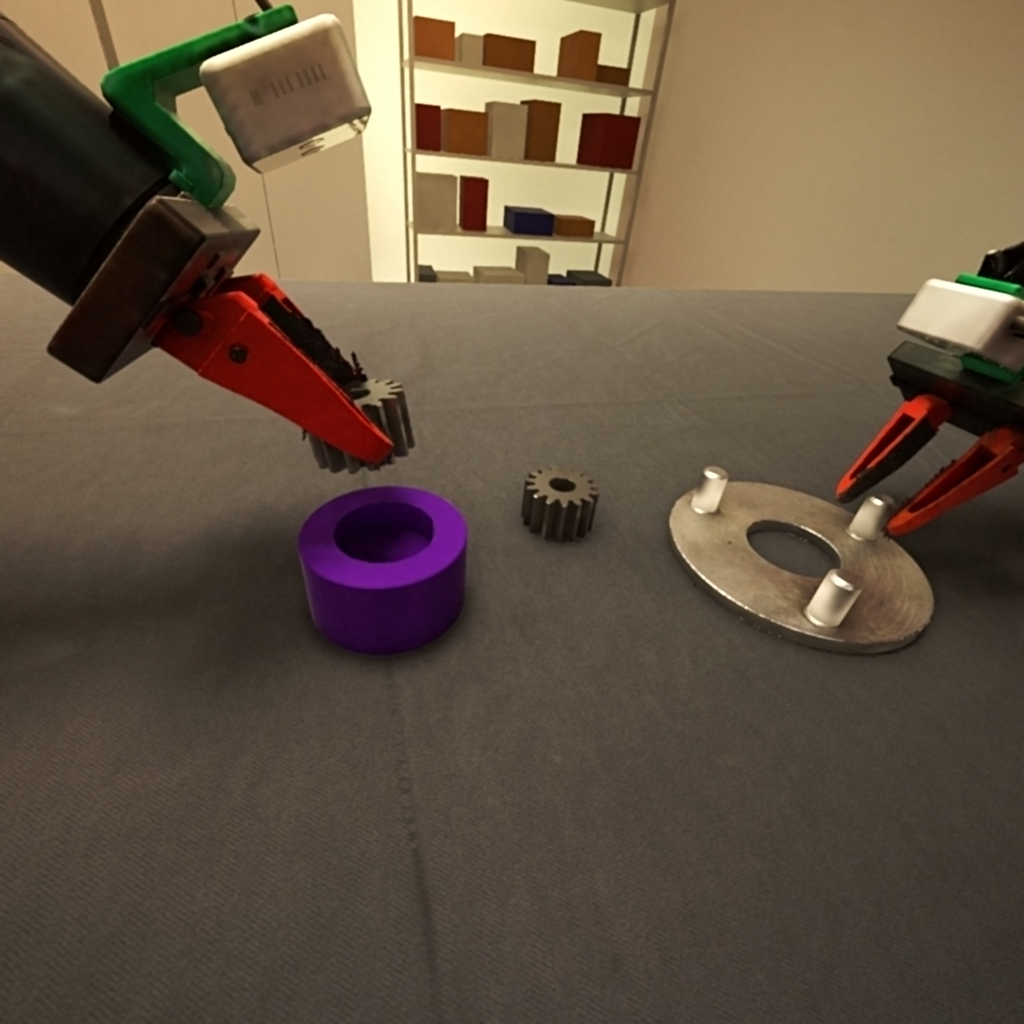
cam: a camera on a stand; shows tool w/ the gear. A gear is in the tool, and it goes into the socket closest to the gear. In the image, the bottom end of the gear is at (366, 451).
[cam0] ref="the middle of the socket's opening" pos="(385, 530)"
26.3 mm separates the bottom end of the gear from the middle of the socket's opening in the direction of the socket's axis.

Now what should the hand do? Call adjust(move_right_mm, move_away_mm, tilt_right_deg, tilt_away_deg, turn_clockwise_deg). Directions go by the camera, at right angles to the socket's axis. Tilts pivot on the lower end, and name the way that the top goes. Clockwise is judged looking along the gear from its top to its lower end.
adjust(5.1, -22.8, 9, -6, 0)
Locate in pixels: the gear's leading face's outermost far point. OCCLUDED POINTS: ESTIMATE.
(366, 434)
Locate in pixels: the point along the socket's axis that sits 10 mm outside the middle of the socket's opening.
(383, 511)
